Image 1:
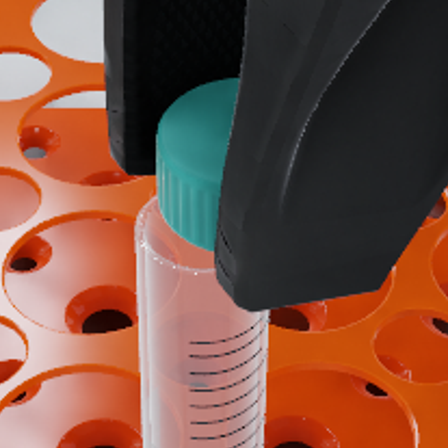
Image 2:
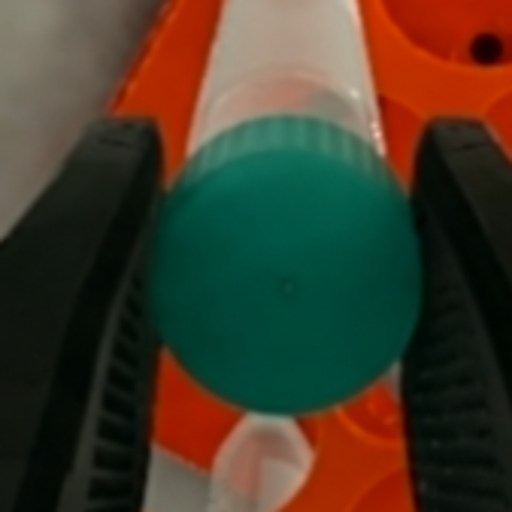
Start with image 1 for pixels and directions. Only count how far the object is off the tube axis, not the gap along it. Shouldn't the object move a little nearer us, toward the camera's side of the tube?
Yes

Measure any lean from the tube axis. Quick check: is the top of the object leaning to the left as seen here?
Yes.

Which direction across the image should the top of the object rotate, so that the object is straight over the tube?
Right

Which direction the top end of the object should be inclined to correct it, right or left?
It should be inclined to the right.

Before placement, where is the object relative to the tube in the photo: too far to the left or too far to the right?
It's too far to the right.

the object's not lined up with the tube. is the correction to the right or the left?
to the left

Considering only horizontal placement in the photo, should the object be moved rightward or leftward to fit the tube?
It should be moved leftward.
